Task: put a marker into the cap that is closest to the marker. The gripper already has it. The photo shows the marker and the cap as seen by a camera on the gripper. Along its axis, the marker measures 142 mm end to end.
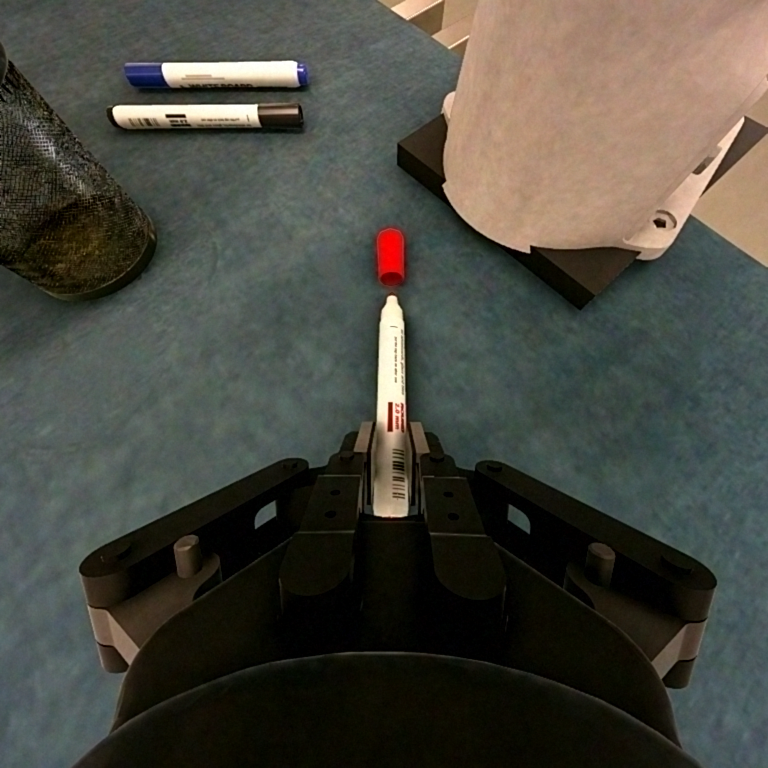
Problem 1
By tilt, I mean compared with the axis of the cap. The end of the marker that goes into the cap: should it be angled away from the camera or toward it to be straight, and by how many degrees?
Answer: Toward the camera, 11°
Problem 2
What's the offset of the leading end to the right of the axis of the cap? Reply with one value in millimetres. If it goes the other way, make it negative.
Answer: 0
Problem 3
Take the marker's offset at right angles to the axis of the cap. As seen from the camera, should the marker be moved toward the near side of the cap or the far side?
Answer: near
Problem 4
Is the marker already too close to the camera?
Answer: No
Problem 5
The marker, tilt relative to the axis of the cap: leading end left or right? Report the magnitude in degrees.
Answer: right, 1 deg
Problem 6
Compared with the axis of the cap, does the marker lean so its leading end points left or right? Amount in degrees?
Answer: right, 1 deg
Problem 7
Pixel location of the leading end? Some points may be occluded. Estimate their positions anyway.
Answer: (392, 292)
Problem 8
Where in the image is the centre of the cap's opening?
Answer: (391, 278)
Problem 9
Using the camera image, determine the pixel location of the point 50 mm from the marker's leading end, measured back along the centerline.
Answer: (391, 356)
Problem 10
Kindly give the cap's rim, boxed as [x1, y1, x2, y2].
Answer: [380, 272, 401, 285]
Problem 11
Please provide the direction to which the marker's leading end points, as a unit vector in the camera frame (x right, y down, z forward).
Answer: [0.02, -0.87, 0.50]
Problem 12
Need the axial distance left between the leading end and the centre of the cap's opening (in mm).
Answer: 6 mm
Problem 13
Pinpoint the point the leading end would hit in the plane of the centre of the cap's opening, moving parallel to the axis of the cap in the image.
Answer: (391, 283)
